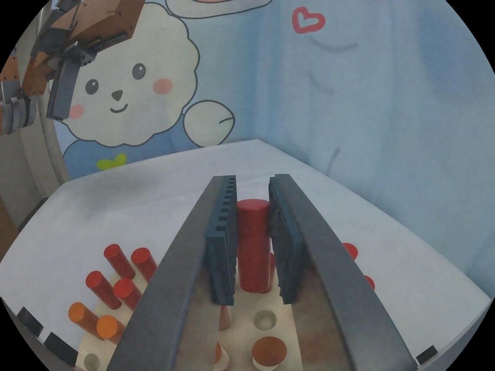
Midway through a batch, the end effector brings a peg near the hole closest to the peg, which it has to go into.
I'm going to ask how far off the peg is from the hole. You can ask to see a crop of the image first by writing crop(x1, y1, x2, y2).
crop(120, 151, 340, 371)
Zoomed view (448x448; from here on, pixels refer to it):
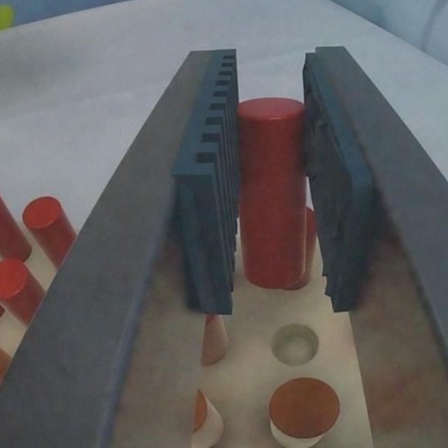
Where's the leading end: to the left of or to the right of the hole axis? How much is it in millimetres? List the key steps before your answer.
Leading end at (273, 270), hole at (294, 343)
Gap along the axis ≈ 34.4 mm
Pushed straight in, it lands at (275, 325)
Its miss has a component of 20.2 px to the left
Scale that way ≈ 3.38 px/mm
Offset = 20.2 / 3.38 = 6.0 mm
So: left, 6.0 mm
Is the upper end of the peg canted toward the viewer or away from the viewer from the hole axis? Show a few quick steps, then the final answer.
If it were straight, the peg would be seen about 31° from end-on
It's seen about 49° from end-on
Its upper end leans 49 - 31 = 18° away from the viewer, so its leading end points toward the viewer
So: away
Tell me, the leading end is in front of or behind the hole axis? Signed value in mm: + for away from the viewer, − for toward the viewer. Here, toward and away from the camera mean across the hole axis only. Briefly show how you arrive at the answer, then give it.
Leading end at (273, 270), hole at (294, 343)
Gap along the axis ≈ 34.4 mm
Pushed straight in, it lands at (275, 325)
Its miss has a component of 18.3 px away from the viewer
Scale that way ≈ 2.9 px/mm
Offset = 18.3 / 2.9 = 6.3 mm
So: 6.3
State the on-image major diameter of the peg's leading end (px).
62 px
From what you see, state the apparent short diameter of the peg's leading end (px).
39 px
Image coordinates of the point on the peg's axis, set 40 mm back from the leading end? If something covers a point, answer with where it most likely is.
(269, 107)
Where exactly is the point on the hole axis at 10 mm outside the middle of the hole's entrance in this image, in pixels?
(295, 332)
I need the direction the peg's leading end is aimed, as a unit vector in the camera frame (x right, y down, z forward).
[0.03, 0.98, 0.19]
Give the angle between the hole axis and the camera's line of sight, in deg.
20 degrees
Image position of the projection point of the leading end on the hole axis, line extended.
(299, 293)
